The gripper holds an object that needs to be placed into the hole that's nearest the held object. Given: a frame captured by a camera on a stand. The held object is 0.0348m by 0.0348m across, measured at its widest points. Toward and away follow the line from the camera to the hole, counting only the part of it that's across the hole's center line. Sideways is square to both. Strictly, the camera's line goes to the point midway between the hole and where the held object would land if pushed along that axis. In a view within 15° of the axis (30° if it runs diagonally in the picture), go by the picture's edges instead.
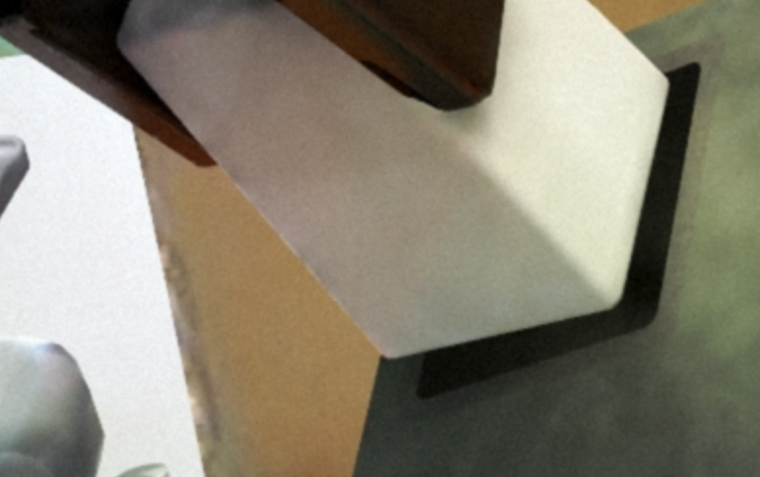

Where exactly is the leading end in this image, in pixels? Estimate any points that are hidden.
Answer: [529, 221]

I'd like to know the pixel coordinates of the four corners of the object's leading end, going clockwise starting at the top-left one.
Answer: [445, 141], [674, 78], [623, 309], [383, 364]

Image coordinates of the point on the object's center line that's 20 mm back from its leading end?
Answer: [434, 120]

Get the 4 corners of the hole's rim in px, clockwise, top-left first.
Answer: [471, 148], [702, 58], [655, 324], [413, 402]

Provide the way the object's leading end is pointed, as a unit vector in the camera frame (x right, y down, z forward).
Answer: [0.53, 0.56, 0.63]

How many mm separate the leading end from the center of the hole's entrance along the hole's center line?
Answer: 3.2 mm

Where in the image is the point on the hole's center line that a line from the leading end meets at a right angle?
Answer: [540, 217]

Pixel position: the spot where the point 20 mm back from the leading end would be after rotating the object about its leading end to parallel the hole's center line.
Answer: [417, 132]

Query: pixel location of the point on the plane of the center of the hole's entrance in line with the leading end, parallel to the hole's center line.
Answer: [546, 235]

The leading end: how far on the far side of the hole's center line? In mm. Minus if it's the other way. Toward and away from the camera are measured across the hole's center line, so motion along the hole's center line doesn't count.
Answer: 1.3

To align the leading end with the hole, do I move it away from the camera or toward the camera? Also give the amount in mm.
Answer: Toward, 1.3 mm

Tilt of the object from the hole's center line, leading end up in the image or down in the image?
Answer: Down

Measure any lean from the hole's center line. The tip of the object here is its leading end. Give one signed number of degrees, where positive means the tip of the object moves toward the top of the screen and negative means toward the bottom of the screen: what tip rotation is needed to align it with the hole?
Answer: 7

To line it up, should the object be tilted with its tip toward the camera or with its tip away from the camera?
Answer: Tilt it 3° with its tip toward the camera.

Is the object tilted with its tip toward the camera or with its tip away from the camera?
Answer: It's tilted 3° with its tip away from the camera.

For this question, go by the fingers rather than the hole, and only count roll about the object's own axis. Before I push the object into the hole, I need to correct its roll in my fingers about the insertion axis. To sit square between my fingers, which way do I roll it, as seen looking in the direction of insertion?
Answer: Clockwise

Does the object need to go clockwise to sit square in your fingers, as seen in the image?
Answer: Yes
